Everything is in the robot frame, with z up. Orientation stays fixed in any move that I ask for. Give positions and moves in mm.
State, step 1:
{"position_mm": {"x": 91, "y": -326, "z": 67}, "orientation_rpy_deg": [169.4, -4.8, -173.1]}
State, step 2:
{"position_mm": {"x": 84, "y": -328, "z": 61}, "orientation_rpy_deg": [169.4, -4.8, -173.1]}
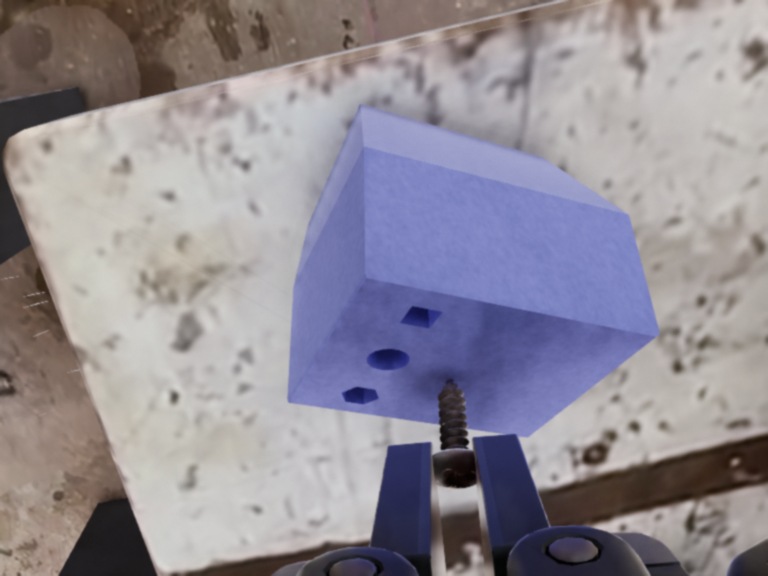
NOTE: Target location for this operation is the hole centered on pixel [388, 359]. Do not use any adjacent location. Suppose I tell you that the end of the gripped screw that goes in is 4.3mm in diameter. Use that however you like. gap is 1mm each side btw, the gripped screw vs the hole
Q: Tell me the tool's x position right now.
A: 84
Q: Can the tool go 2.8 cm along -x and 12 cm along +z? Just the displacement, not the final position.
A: {"x": -28, "y": 0, "z": 120}
